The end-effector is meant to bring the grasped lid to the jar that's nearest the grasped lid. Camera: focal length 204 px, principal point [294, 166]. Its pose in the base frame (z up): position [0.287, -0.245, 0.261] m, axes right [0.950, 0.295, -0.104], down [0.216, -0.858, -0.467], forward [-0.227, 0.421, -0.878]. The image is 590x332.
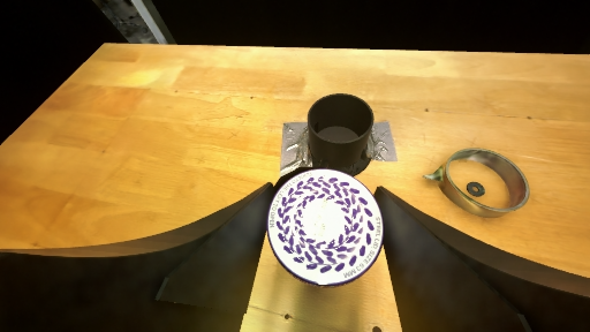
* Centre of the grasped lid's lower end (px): [323, 222]
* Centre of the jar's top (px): [310, 206]
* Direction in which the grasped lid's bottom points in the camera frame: [0.10, 0.50, 0.86]

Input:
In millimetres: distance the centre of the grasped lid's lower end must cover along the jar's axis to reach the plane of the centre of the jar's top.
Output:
Can't tell exactly at this size: about 3 to 18 mm. A closer look would help.
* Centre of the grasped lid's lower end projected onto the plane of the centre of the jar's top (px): [322, 225]

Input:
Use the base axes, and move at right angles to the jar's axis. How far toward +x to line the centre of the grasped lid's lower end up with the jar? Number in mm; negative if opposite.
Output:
-10.4

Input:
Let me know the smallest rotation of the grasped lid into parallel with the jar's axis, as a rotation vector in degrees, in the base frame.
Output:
[2, 0, 0]

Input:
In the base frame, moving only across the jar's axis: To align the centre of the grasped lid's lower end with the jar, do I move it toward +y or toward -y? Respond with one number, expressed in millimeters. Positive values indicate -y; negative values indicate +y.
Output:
-9.4

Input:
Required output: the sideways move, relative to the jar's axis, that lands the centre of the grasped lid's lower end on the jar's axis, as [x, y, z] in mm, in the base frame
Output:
[-10.4, 9.4, 0.0]

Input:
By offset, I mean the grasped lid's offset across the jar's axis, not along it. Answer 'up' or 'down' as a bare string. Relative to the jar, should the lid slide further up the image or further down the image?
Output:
up
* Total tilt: 2.1°
